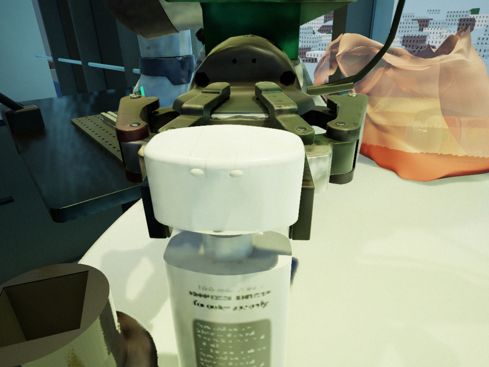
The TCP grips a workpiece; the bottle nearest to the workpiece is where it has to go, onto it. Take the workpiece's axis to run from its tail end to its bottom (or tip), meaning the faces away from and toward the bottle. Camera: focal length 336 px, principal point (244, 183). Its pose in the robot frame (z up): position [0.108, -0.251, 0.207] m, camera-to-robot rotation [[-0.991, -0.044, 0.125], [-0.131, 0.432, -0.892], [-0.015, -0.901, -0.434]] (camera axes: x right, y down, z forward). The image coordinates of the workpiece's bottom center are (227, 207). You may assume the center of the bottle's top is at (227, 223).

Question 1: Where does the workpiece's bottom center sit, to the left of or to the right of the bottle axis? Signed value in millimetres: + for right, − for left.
0
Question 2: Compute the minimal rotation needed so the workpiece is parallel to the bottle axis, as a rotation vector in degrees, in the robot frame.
[3, 1, 0]
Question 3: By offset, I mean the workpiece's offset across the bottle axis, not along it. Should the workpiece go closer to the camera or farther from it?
Farther
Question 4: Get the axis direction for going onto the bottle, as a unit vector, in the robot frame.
[0.00, 0.00, -1.00]
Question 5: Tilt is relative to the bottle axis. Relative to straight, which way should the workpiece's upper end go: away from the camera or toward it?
Its upper end should go away from the camera.
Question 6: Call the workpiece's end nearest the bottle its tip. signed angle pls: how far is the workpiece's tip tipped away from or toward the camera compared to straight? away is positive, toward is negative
+3°
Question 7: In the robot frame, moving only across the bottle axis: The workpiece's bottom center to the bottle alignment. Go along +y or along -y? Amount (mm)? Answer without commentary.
4 mm -y
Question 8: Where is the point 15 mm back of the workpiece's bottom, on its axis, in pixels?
(225, 165)
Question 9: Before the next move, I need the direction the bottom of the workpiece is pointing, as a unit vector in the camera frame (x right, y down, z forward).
[0.01, 0.88, 0.48]
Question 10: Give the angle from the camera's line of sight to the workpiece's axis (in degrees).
57
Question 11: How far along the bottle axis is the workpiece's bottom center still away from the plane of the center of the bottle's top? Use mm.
9 mm
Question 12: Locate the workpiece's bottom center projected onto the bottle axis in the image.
(226, 200)
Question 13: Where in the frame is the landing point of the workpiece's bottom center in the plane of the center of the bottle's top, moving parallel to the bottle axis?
(228, 230)
